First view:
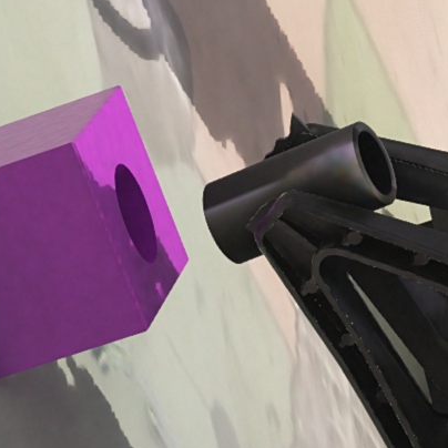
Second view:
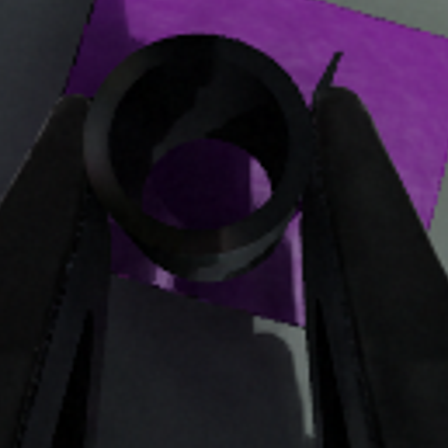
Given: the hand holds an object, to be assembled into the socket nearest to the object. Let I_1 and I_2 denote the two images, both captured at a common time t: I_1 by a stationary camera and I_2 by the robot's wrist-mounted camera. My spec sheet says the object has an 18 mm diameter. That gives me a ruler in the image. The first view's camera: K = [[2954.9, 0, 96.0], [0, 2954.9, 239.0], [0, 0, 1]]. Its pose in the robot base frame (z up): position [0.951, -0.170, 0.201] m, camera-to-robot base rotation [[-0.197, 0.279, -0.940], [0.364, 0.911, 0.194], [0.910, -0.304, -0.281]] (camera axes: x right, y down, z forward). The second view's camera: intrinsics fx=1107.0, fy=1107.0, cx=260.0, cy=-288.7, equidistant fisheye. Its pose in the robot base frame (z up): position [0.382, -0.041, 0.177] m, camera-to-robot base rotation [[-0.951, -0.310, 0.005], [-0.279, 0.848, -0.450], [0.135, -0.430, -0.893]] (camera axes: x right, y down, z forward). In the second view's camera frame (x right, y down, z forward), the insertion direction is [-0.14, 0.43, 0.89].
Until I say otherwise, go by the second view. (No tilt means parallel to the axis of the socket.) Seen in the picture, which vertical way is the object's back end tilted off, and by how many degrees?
Up, 7°

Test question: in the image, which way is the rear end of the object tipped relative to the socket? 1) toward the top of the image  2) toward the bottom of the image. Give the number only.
1

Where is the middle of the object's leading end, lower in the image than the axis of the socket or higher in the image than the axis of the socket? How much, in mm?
lower, 6.1 mm

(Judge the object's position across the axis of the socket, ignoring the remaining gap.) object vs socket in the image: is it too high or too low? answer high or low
low

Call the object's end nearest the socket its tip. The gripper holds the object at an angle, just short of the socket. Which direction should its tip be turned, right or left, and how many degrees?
Left, 6 degrees

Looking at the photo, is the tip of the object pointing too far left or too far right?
It's pointing too far right.

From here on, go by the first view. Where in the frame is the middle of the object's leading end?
(224, 223)

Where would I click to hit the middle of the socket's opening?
(136, 213)

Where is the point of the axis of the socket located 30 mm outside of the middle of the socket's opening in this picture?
(269, 168)

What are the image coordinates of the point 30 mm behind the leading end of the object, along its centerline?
(351, 172)

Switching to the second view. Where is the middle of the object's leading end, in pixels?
(207, 201)

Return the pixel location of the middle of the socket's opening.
(236, 154)

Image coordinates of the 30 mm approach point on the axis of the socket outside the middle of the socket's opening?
(271, 140)

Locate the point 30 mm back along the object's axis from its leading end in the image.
(200, 153)

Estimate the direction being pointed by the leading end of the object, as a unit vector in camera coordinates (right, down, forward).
[-0.03, 0.54, 0.84]

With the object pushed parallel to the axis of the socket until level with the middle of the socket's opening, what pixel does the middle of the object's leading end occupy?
(194, 201)

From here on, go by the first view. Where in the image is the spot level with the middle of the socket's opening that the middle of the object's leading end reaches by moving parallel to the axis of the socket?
(145, 249)

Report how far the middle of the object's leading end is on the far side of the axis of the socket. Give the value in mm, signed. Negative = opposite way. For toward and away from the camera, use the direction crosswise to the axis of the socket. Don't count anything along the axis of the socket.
-1.7

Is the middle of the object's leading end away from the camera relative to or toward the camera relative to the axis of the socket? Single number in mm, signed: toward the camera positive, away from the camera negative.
1.7
